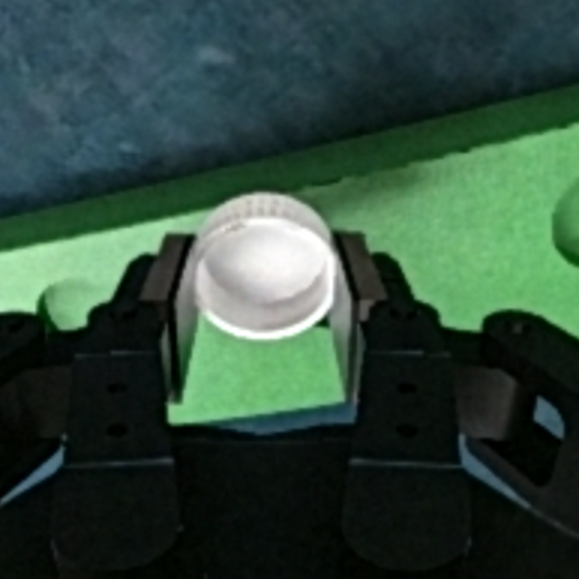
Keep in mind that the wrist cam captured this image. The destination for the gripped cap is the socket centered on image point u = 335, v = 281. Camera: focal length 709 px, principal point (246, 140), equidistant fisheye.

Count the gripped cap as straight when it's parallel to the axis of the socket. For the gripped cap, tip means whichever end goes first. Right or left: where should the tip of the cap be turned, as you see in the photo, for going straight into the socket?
right
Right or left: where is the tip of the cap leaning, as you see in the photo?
left
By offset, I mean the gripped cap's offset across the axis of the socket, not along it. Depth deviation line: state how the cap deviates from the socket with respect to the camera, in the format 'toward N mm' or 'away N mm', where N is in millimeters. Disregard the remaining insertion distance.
toward 21.4 mm
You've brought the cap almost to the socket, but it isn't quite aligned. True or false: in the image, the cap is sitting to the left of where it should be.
True
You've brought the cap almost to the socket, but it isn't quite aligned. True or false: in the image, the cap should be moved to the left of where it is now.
False
